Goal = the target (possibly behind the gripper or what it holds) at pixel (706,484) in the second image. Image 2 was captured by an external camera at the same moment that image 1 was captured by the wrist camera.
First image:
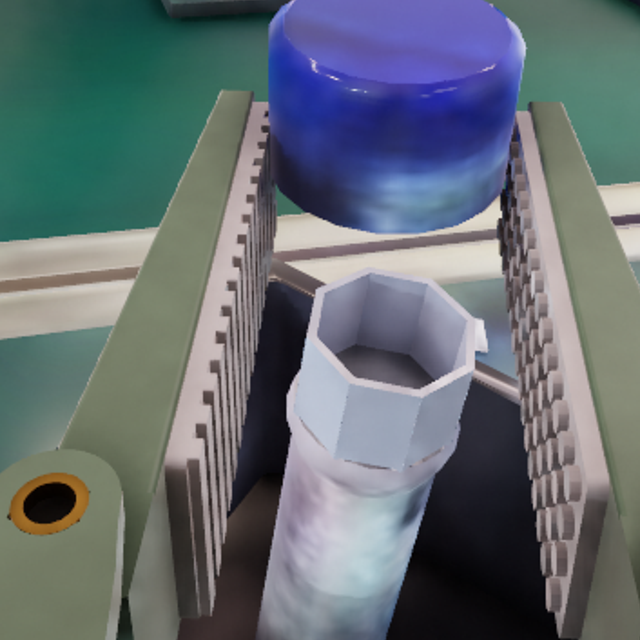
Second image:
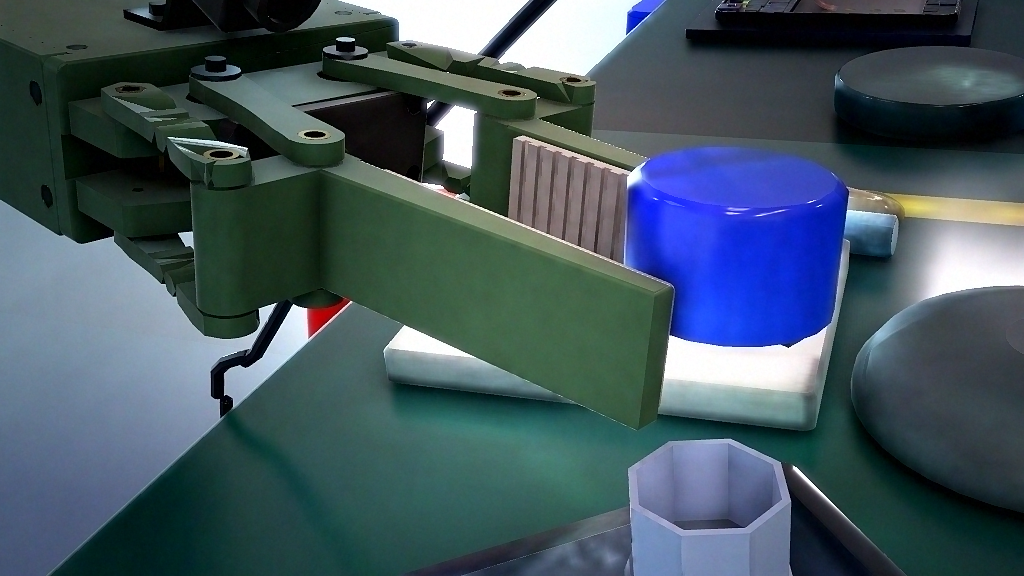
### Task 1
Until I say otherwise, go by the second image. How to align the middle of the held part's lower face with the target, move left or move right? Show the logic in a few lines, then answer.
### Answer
Bottom at (726, 300), target at (706, 484)
Gap along the axis ≈ 33.0 mm
Pushed straight on, it lands at (726, 465)
Its miss has a component of 20.3 px right
Scale that way ≈ 5.79 px/mm
Offset = 20.3 / 5.79 = 3.5 mm
Answer: Left
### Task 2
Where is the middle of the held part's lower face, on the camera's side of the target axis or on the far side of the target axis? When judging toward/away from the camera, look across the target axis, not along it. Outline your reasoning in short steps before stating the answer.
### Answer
The second image: bottom at (726, 300), target at (706, 484)
The first image: bottom at (386, 159), target at (393, 328)
Let g be the gap along the axis, d the offset away from the second image's camera, and s the offset to the right in the second image
s ≈ 3.5 mm
In the second image it looks 29.8 mm out along the axis: 0.8 g + 0.6 d - 0.01 s = 29.8
In the first image it looks 22.8 mm out along the axis: 0.72 g - 0.48 d + 0.5 s = 22.8
Solving: g = 33.0 mm, d = 5.7 mm
Answer: Far side
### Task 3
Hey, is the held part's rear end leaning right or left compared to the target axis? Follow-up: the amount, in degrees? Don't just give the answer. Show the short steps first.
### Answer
Bottom at (726, 300)
20 mm back along its center line: (736, 184)
If it were straight, that would be at (726, 188)
The difference has a component of 9.9 px right
At about 6.48 px/mm, that's 9.9 / 6.48 = 1.5 mm
Its rear end leans asin(1.5 / 20) = 4° that way, so its bottom points left
Answer: Right, 4 degrees
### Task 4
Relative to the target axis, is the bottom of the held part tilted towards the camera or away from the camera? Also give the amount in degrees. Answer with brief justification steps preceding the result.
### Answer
Bottom at (726, 300)
20 mm back along its center line: (736, 184)
If it were straight, that would be at (726, 188)
The difference has a component of 3.6 px away from the camera
At about 2.47 px/mm, that's 3.6 / 2.47 = 1.5 mm
Its rear end leans asin(1.5 / 20) = 4° that way, so its bottom points towards the camera
Answer: Towards, 4 degrees
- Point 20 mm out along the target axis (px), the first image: (416, 233)
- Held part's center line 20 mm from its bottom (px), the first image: (396, 36)
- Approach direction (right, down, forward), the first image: [-0.15, 0.81, 0.56]
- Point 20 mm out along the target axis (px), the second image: (705, 386)
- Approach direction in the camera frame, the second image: [0.08, 0.89, 0.46]
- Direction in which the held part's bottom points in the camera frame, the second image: [0.00, 0.92, 0.40]
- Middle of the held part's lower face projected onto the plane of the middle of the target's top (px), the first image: (352, 324)
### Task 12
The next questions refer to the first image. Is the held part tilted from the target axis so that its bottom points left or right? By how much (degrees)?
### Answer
Right, 6 degrees
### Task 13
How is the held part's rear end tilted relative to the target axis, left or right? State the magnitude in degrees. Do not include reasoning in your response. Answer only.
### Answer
Left, 6 degrees
